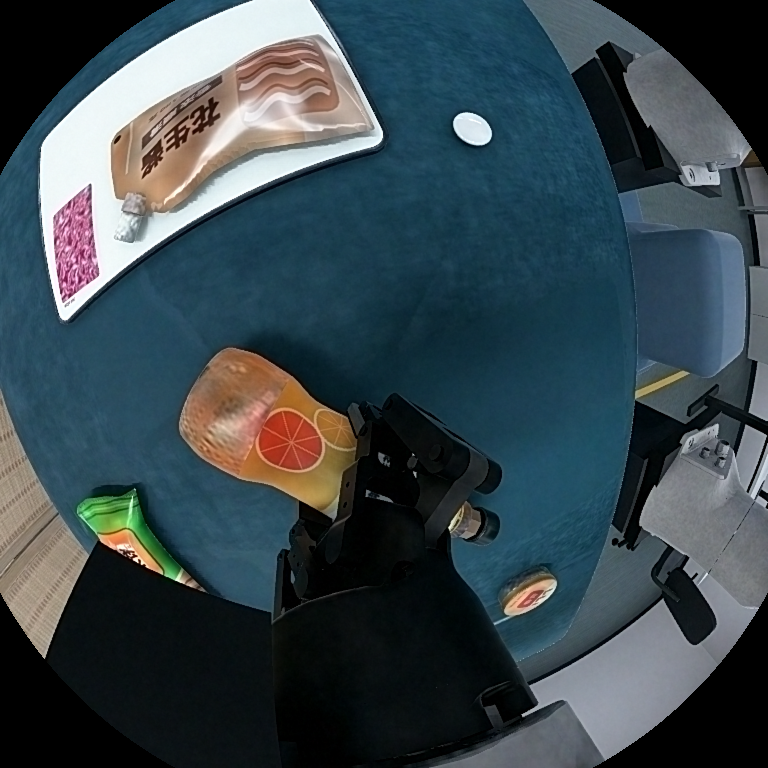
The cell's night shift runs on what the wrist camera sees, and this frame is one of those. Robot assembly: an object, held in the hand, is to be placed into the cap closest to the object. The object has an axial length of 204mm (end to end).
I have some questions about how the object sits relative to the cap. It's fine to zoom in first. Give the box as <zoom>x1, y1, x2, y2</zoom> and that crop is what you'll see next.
<zoom>430, 480, 530, 580</zoom>
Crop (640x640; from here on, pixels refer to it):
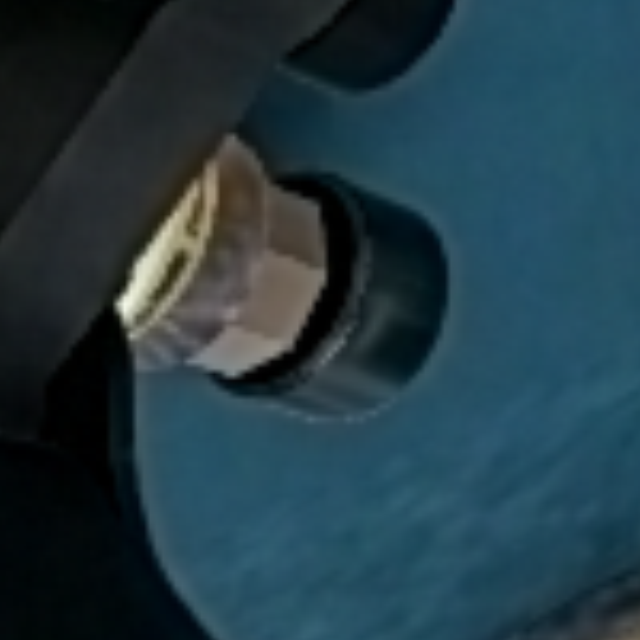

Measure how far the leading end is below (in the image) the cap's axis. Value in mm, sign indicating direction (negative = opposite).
0.8

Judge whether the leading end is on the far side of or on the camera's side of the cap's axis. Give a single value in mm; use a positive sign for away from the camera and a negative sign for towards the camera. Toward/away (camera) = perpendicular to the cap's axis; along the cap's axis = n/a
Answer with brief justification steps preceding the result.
Leading end at (253, 279), cap at (272, 280)
Gap along the axis ≈ 4.7 mm
Pushed straight in, it lands at (280, 289)
Its miss has a component of 10.6 px towards the camera
Scale that way ≈ 5.48 px/mm
Offset = 10.6 / 5.48 = 1.9 mm
=> -1.9
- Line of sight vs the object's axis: 48°
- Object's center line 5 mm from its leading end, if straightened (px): (224, 268)
